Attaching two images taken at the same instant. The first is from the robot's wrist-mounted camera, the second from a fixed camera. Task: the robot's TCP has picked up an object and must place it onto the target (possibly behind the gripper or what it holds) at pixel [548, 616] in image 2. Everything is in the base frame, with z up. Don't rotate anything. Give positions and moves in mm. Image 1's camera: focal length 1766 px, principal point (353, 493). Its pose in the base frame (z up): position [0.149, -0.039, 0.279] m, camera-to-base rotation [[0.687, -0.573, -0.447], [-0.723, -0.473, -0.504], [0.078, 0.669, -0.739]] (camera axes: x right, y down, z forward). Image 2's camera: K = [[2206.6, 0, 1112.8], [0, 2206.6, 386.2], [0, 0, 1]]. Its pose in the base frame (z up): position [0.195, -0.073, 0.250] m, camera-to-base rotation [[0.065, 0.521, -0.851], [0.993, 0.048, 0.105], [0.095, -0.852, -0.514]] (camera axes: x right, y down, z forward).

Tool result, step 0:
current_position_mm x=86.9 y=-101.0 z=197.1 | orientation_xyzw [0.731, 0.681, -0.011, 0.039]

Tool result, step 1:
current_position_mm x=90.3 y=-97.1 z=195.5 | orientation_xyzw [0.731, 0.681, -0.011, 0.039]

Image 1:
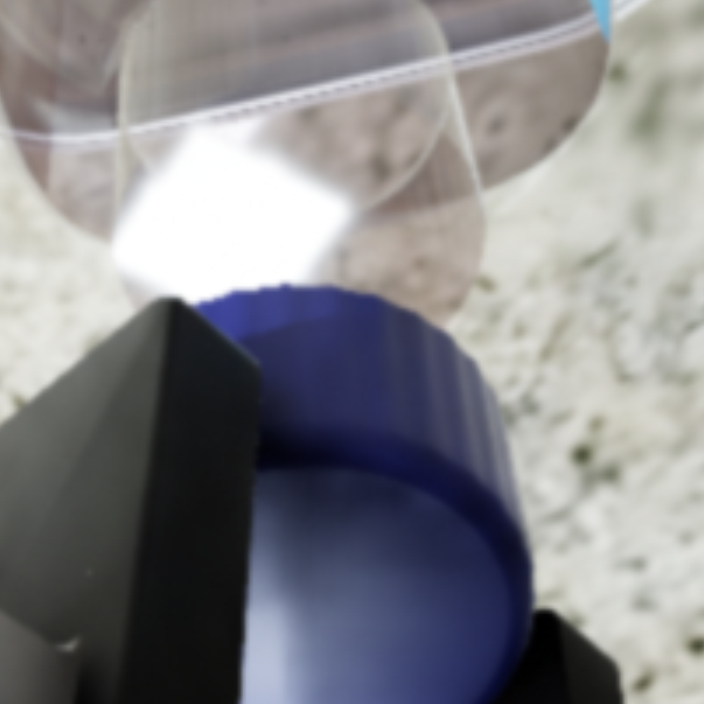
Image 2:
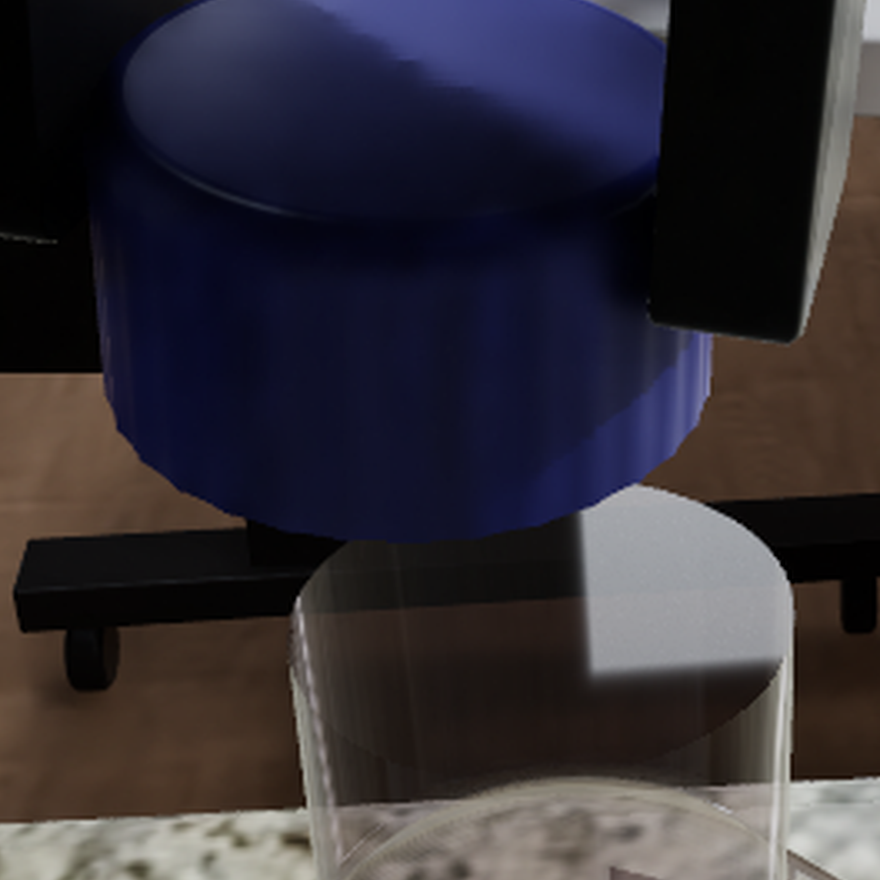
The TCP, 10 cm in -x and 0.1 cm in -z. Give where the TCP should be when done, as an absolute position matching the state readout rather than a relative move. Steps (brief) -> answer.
Now at x=90.3 y=-97.1 z=195.5
Move by x=-100.0 y=0.0 z=-1.0
x: 90.3 - 100.0 = -9.7
y: -97.1 + 0.0 = -97.1
z: 195.5 - 1.0 = 194.5
Answer: x=-9.7 y=-97.1 z=194.5
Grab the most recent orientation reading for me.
[0.731, 0.681, -0.011, 0.039]
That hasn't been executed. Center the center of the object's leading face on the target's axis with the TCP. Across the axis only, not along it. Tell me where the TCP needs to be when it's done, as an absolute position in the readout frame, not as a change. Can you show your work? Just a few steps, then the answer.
Now at x=90.3 y=-97.1 z=195.5
Move by x=10.7 y=8.1 z=0.0
x: 90.3 + 10.7 = 101.0
y: -97.1 + 8.1 = -89.0
z: 195.5 + 0.0 = 195.5
Answer: x=101.0 y=-89.0 z=195.5
